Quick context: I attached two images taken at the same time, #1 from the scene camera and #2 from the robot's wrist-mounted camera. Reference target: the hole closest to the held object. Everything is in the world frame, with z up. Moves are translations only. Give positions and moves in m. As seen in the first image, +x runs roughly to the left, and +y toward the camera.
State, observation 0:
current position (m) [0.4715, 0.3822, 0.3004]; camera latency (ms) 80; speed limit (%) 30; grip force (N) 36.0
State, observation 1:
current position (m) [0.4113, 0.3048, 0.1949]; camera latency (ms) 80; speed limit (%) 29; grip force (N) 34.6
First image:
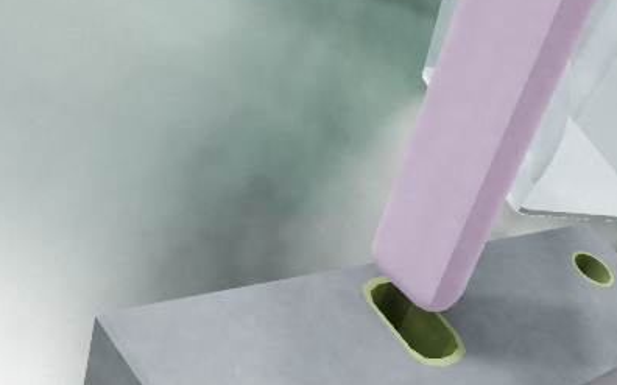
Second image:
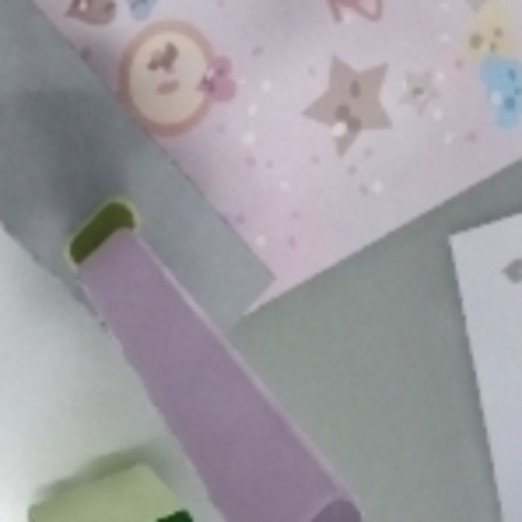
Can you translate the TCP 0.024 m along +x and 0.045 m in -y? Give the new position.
[0.4353, 0.2598, 0.1949]
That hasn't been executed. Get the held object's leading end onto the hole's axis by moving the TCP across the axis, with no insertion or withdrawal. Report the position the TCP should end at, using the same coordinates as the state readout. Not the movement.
[0.4085, 0.3051, 0.1949]
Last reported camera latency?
80 ms
